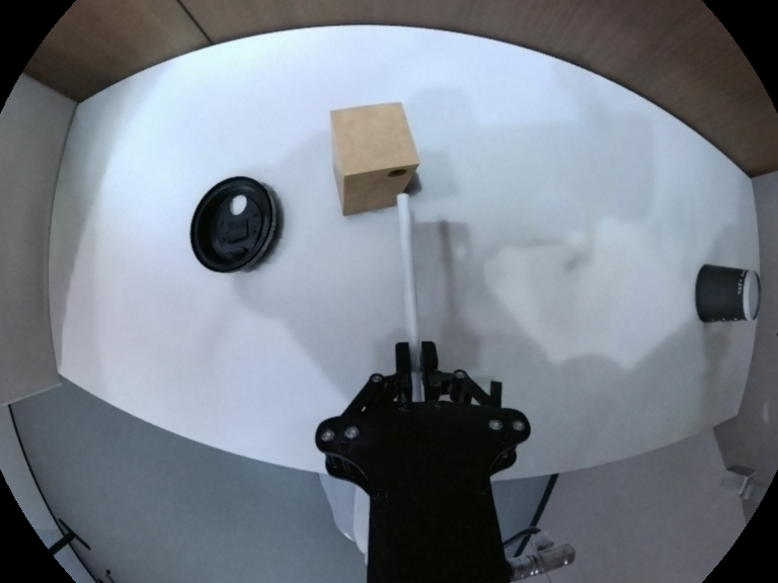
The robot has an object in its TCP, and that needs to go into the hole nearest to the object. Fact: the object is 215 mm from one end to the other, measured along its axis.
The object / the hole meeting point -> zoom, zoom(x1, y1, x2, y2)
zoom(350, 120, 460, 230)
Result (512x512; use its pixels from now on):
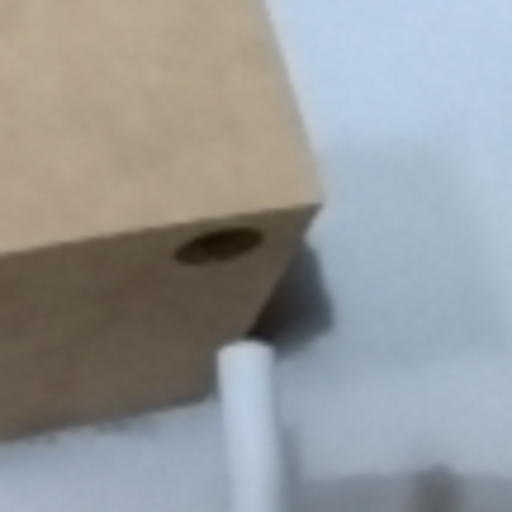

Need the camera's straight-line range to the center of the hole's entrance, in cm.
18.5 cm

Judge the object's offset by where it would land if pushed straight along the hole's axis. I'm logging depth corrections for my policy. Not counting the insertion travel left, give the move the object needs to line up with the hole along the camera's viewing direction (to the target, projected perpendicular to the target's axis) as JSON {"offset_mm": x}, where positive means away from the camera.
{"offset_mm": -6.5}

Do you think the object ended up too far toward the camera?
No

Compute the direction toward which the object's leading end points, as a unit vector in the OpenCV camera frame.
[-0.06, -1.00, 0.04]

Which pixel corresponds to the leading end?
[245, 353]

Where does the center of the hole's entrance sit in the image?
[219, 246]

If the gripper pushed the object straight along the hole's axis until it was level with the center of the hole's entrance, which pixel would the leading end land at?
[221, 263]

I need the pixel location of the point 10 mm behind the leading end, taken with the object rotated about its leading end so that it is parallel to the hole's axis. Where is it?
[264, 422]
